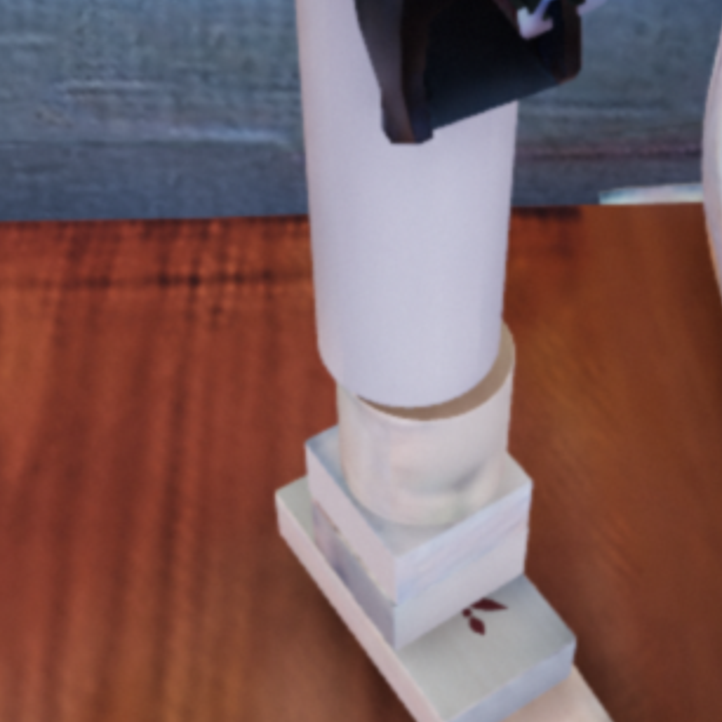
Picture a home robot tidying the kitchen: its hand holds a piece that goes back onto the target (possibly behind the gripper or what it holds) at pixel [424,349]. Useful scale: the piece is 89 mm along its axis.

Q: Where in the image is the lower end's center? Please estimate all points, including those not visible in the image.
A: x=409, y=338
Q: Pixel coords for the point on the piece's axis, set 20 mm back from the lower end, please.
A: x=409, y=251
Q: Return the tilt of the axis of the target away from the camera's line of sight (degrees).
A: 40
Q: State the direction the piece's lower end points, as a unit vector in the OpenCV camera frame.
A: [-0.06, 0.67, 0.74]
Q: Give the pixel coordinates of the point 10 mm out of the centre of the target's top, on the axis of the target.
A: x=425, y=309
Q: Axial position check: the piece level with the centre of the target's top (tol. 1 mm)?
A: Yes
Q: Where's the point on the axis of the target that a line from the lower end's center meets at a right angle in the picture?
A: x=424, y=348
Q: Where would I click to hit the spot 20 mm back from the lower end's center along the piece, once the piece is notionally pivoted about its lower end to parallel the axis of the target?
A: x=409, y=253
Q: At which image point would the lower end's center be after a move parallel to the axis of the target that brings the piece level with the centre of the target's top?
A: x=409, y=339
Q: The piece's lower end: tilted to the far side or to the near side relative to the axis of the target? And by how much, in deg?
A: 1° to the near side
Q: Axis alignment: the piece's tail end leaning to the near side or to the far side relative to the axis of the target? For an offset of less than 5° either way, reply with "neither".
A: neither
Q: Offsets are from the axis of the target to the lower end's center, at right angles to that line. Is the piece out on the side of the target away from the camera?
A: Yes
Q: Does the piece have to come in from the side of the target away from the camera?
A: Yes
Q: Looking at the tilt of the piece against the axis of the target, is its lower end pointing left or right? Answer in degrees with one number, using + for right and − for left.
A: 0
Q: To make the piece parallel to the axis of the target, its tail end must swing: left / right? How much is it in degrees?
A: 0°
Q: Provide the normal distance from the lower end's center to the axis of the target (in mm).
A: 3.4
